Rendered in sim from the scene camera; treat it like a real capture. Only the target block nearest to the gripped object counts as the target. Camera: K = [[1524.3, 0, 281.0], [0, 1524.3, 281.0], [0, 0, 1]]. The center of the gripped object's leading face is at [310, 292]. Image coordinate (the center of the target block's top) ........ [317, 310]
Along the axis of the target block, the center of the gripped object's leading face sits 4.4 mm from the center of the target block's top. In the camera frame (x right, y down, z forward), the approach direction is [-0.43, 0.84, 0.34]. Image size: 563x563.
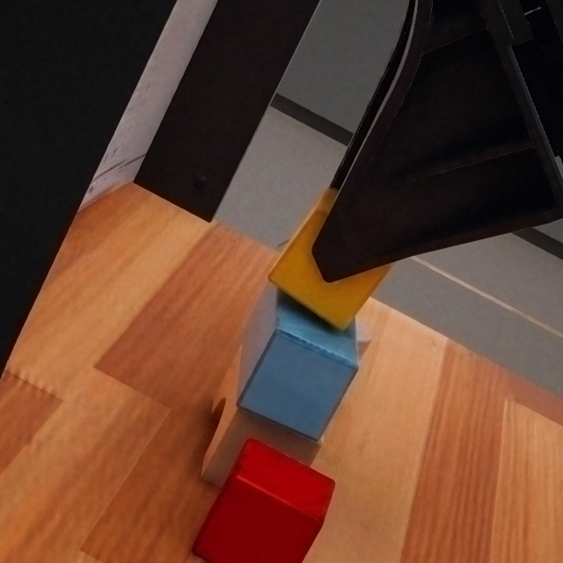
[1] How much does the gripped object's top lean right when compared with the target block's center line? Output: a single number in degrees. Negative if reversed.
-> 8

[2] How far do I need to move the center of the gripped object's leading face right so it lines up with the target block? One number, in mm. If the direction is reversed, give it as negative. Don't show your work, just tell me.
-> 5

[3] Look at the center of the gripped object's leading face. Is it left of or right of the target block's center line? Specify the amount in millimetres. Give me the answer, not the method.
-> left, 5 mm

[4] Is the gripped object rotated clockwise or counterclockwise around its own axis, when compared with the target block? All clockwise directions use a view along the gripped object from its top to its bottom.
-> clockwise

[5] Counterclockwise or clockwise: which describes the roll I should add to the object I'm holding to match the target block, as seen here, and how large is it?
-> Counterclockwise, 9°.
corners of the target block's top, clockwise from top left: [278, 258], [355, 293], [361, 367], [275, 329]
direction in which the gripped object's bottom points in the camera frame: [-0.56, 0.76, 0.33]
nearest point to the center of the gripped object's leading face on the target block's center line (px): [323, 299]
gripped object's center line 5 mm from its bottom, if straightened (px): [317, 279]
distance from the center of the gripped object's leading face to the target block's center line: 5 mm
